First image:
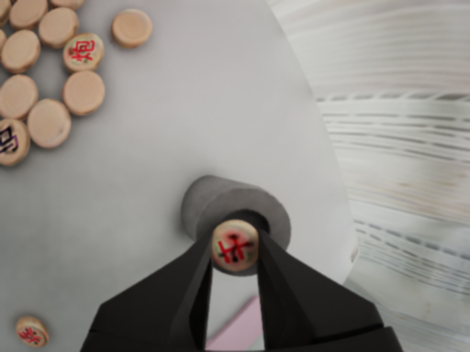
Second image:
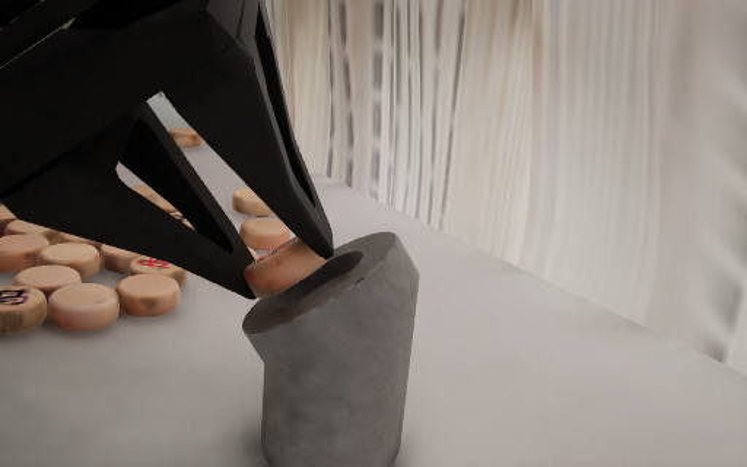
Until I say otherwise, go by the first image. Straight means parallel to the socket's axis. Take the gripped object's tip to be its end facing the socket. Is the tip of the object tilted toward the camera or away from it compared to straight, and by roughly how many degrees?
Away from the camera, 6°

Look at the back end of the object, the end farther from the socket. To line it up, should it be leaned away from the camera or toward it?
Away

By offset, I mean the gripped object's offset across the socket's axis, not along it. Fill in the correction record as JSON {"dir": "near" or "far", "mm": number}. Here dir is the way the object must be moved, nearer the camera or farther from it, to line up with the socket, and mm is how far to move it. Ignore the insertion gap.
{"dir": "near", "mm": 1.6}

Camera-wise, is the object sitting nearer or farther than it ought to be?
farther

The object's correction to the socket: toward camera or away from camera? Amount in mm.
Toward camera, 1.6 mm.

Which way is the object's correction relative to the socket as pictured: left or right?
Right
